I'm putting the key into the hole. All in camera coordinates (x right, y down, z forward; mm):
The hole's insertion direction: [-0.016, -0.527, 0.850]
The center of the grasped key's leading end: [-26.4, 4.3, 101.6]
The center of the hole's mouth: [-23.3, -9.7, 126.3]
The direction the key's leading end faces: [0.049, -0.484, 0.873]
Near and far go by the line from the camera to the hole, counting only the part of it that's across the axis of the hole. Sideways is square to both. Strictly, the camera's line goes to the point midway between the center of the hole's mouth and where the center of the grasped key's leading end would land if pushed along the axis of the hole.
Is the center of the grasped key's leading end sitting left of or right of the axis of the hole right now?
left

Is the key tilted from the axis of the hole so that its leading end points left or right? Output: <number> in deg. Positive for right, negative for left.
+5

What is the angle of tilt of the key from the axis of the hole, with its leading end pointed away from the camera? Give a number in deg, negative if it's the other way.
+1
